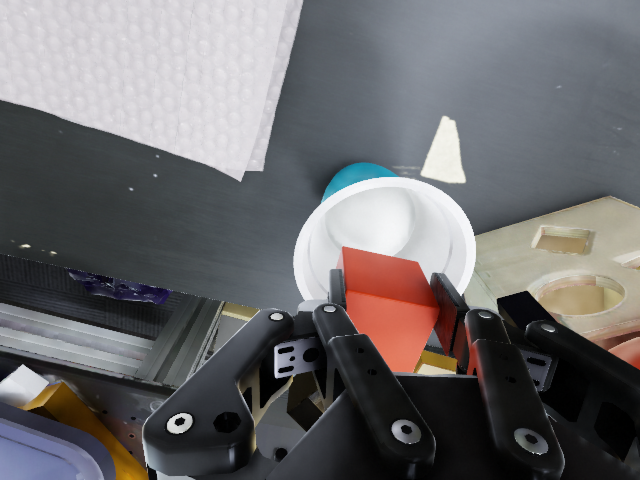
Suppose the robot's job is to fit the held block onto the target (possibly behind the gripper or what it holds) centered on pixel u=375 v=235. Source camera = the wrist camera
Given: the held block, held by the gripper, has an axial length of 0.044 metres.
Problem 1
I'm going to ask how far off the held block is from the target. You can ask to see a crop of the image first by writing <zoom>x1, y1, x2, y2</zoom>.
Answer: <zoom>290, 180, 480, 370</zoom>
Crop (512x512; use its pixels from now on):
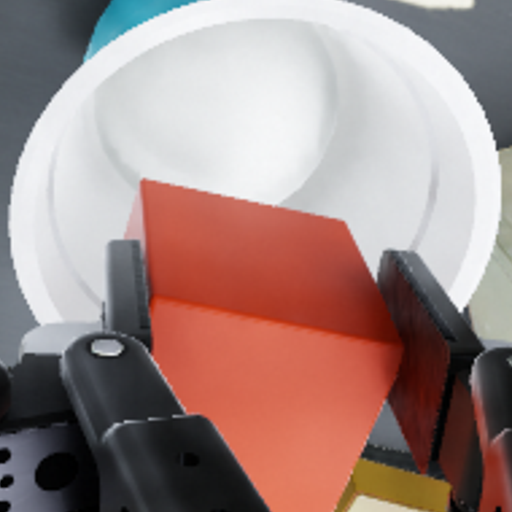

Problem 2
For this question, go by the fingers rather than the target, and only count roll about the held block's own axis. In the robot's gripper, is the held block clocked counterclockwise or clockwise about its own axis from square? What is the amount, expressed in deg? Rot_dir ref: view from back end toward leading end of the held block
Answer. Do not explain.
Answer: clockwise, 11°

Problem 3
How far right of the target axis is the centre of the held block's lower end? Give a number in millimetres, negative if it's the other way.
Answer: -11.5

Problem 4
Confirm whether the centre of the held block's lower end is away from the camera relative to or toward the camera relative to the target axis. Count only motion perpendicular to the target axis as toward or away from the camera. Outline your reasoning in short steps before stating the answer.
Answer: Leading end at [214, 286], target at [229, 148]
Gap along the axis ≈ 41.3 mm
Pushed straight on, it lands at [194, 197]
Its miss has a component of 38.0 px away from the camera
Scale that way ≈ 3.57 px/mm
Offset = 38.0 / 3.57 = 10.6 mm
=> away
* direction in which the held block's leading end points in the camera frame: [0.02, -0.43, 0.90]
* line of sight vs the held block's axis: 34°
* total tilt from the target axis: 1°
